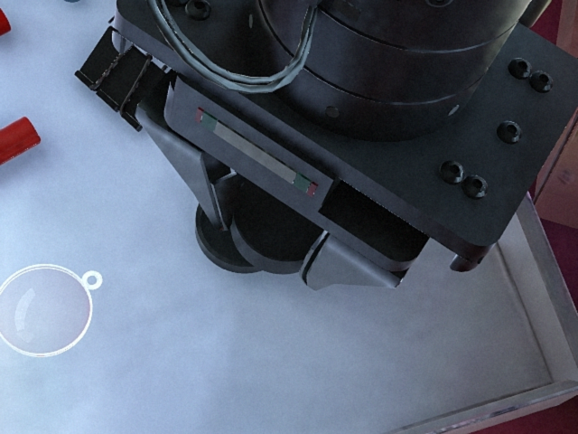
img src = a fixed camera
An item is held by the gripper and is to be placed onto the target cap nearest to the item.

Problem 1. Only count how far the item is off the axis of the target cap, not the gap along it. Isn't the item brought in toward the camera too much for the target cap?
Yes

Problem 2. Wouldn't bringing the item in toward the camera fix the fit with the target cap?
No

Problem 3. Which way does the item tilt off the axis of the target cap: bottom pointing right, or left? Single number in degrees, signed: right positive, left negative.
-1

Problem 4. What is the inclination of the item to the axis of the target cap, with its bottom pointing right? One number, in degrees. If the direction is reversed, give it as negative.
-1
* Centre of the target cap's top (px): (245, 219)
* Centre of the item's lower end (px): (280, 226)
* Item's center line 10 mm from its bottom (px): (284, 214)
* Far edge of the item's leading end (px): (292, 181)
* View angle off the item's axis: 22°
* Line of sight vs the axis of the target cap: 22°
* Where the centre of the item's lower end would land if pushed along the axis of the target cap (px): (278, 234)
